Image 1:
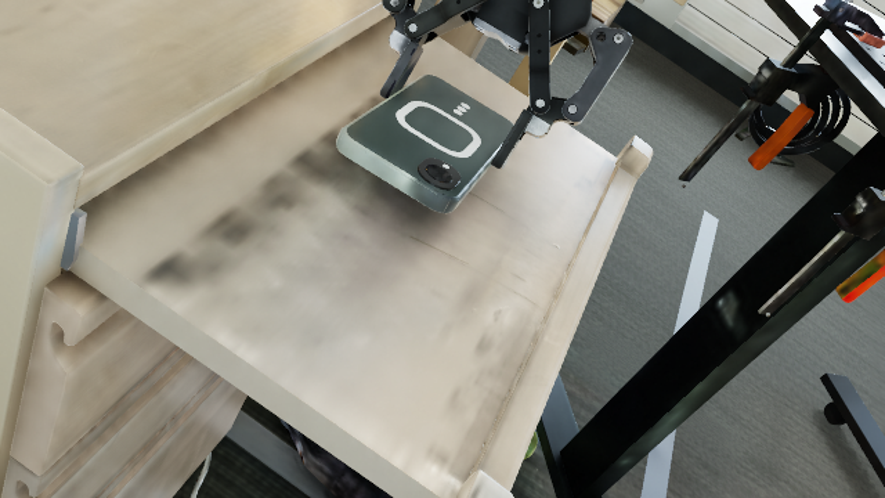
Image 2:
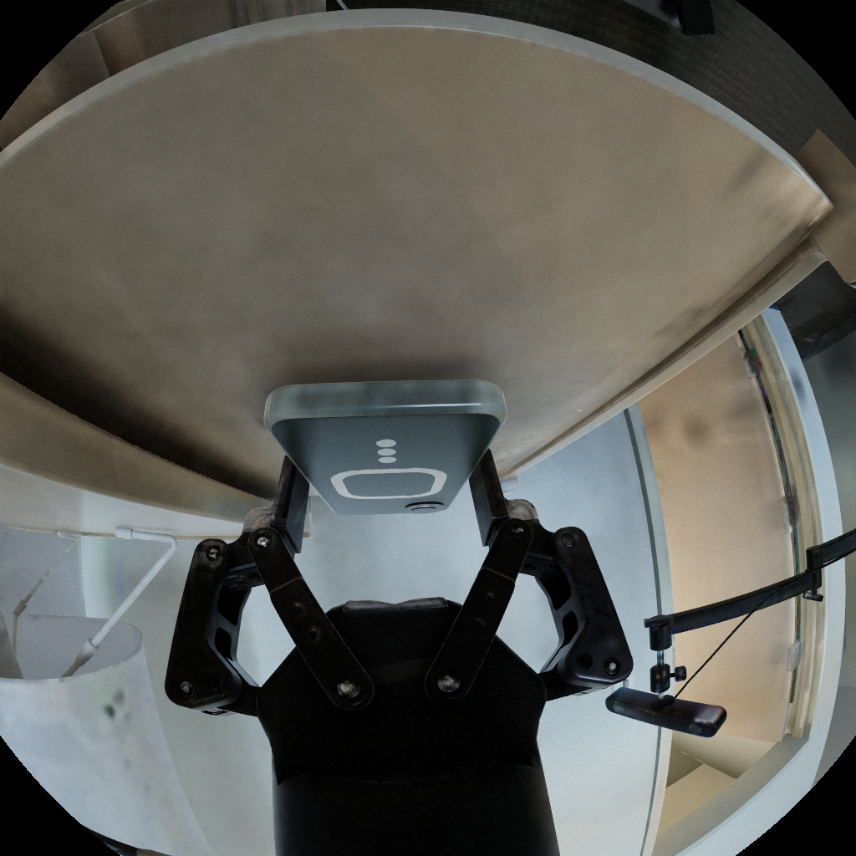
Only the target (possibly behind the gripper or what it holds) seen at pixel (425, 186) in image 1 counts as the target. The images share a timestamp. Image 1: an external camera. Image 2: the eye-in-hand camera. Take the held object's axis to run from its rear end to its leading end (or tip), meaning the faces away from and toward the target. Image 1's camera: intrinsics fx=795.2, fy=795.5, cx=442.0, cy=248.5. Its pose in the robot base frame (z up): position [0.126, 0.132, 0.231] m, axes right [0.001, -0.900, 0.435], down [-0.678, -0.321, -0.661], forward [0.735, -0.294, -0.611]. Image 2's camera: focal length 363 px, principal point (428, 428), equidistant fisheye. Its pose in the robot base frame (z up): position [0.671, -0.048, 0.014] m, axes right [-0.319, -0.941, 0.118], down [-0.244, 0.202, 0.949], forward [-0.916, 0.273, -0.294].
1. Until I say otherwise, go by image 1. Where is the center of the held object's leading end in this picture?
(432, 142)
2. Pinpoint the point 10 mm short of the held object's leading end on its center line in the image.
(439, 128)
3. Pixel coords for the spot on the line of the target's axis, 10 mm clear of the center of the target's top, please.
(432, 174)
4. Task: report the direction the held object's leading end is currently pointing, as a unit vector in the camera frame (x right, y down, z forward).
[-0.42, 0.74, 0.52]
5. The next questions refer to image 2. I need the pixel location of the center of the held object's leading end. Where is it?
(388, 462)
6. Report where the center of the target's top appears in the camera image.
(409, 441)
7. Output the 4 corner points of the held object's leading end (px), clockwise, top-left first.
(258, 383), (510, 377), (446, 496), (335, 500)
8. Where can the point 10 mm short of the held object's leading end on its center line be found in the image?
(389, 483)
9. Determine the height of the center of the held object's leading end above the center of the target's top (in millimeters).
15.1 mm
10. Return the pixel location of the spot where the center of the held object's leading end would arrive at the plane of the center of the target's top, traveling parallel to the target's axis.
(385, 431)
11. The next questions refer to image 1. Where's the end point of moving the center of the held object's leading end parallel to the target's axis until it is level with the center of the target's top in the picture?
(422, 160)
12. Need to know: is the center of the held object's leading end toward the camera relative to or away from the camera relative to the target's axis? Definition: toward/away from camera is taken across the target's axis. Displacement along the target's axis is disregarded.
away
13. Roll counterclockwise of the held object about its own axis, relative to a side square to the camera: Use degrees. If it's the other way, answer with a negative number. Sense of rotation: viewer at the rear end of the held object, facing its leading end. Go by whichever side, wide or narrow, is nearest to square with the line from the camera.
-9
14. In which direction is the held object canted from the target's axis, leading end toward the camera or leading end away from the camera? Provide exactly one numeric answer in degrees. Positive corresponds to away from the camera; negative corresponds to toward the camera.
-7
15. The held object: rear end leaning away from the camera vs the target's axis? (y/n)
yes
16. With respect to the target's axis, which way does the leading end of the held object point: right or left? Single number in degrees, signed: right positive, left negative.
+3
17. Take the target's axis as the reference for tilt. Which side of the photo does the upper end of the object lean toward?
The left.
